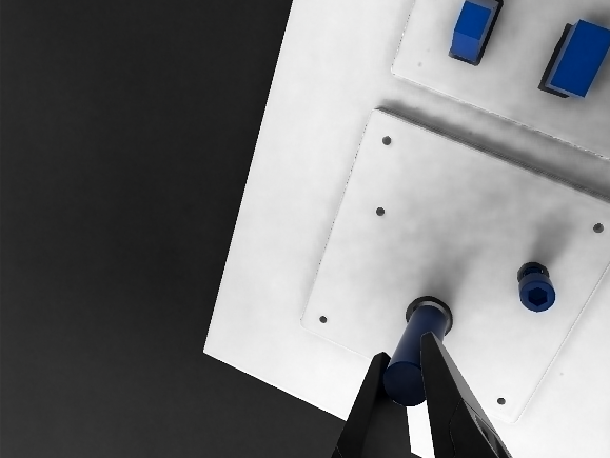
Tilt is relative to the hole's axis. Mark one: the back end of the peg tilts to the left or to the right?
left

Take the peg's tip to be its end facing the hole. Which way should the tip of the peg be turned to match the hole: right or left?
Left

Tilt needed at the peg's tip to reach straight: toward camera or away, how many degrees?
Toward, 5°
